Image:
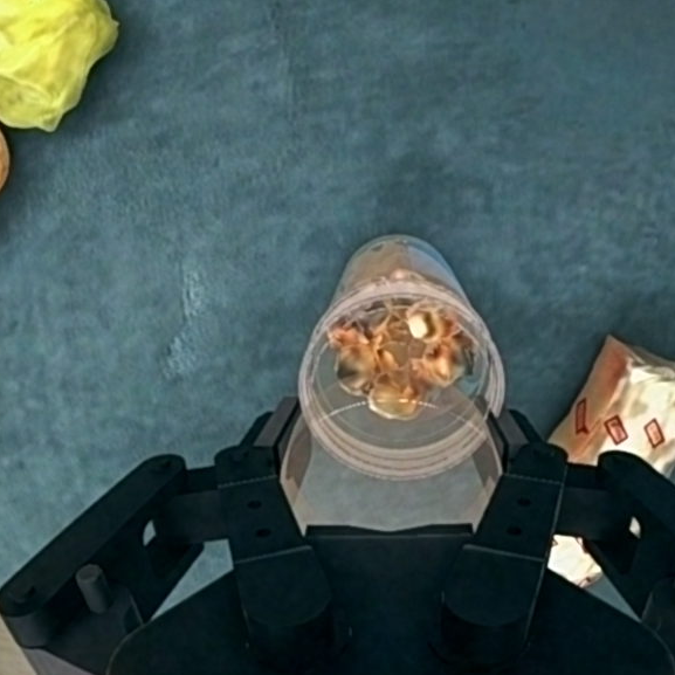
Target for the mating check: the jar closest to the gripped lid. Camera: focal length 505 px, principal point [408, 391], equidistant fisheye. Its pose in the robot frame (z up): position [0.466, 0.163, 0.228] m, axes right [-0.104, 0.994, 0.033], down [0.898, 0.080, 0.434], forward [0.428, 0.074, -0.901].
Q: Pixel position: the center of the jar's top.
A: [402, 395]

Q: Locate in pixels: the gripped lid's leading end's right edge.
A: [492, 459]

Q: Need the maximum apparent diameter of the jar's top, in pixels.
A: 208 px

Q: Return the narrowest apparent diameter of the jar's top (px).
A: 187 px

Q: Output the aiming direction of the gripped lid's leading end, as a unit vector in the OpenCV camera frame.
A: [-0.04, -0.44, 0.90]

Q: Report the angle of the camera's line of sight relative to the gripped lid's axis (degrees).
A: 34°

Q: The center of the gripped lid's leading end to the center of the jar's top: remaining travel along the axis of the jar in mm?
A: 7 mm

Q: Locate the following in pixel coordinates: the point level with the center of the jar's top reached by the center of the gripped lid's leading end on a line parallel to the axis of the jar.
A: [391, 448]

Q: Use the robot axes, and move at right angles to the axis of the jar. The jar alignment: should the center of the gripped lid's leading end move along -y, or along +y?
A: +y

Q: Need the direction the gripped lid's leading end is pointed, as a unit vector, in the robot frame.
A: [0.00, -0.01, -1.00]

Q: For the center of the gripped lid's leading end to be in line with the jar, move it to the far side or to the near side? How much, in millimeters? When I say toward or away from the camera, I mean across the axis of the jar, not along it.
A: Near side, 17 mm

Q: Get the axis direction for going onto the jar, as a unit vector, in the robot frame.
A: [0.00, 0.00, -1.00]

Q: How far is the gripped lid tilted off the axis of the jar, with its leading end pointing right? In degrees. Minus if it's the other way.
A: 0

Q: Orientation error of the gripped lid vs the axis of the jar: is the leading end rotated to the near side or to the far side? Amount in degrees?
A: 0°

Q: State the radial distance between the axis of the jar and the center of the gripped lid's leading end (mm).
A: 17 mm
